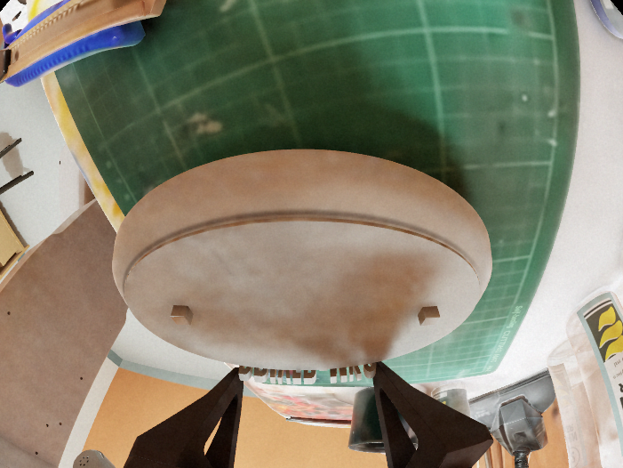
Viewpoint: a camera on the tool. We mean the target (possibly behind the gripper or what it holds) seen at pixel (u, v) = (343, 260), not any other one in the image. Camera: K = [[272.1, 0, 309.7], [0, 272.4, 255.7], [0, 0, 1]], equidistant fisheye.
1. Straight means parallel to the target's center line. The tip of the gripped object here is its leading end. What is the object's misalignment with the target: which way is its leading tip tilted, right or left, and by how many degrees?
Left, 10 degrees

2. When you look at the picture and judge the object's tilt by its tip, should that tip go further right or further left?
The tip should go further right.

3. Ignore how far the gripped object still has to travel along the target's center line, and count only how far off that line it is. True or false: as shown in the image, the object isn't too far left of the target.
False

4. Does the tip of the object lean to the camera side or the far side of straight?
It leans to the camera side, by 6°.

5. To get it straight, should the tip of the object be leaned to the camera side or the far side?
Lean it 6° to the far side.

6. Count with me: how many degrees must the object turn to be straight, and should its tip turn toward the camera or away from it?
6 degrees, away from the camera.

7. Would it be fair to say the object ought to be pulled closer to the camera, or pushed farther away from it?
pushed
